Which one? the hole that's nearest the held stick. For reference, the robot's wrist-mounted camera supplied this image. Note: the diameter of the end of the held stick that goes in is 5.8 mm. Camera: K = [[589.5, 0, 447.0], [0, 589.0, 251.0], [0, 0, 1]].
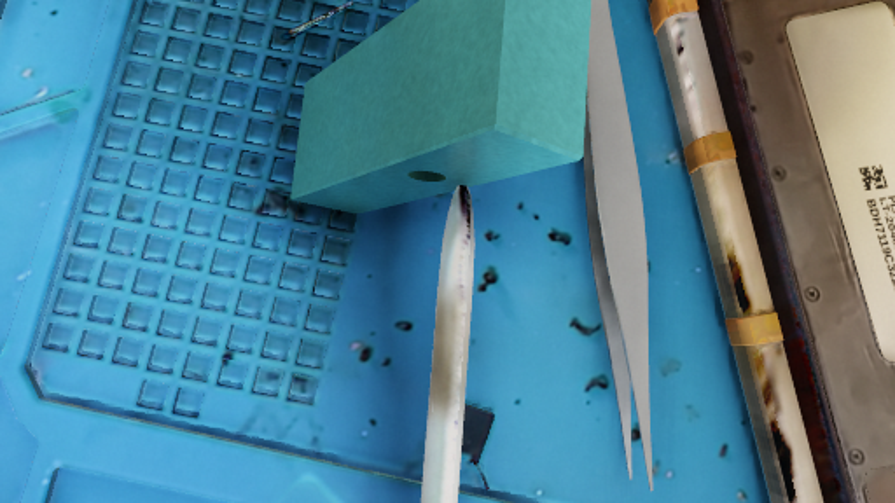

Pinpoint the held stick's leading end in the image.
(462, 186)
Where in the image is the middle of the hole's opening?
(426, 176)
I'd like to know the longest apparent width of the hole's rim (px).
38 px
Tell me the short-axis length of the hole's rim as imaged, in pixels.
10 px
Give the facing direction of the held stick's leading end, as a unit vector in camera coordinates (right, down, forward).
[0.08, -0.99, 0.14]
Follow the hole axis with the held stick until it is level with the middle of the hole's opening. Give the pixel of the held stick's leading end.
(462, 184)
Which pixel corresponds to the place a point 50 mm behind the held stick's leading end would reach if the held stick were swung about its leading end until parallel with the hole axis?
(438, 477)
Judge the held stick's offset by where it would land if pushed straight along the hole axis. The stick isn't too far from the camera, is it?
Yes, it is.
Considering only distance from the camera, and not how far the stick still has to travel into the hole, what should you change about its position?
Move it closer to the camera
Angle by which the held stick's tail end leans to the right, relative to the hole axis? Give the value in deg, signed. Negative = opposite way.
0
